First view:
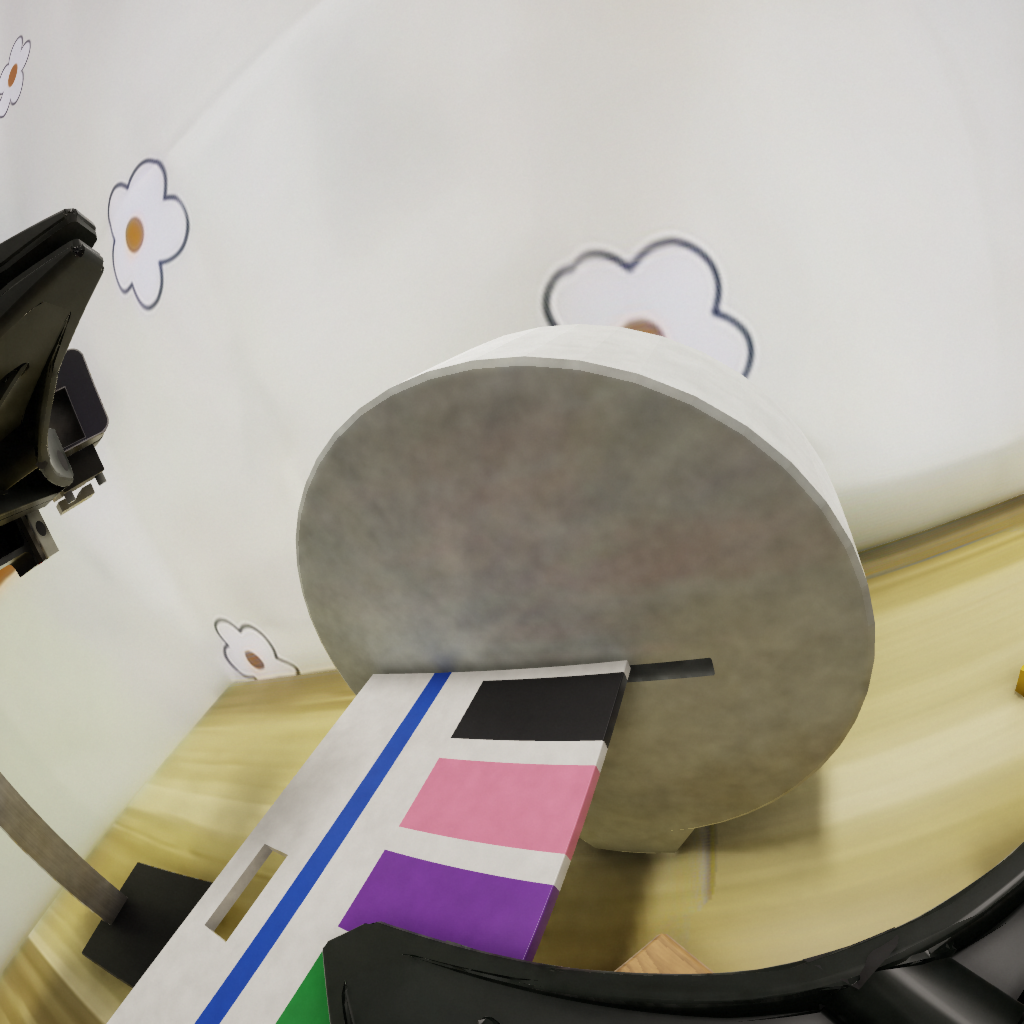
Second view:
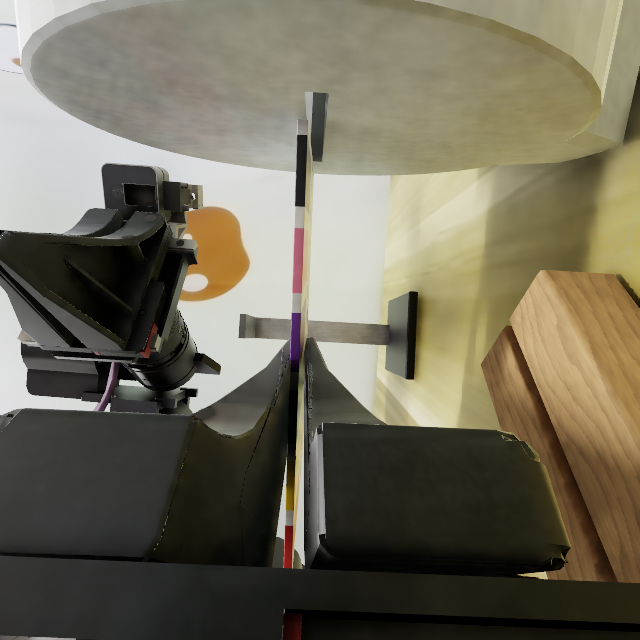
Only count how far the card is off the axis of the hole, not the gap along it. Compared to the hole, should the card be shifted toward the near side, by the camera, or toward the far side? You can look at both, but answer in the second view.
Toward the near side, 17.2 mm.
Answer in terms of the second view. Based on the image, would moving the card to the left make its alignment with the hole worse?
Yes
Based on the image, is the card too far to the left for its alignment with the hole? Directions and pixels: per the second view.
Yes
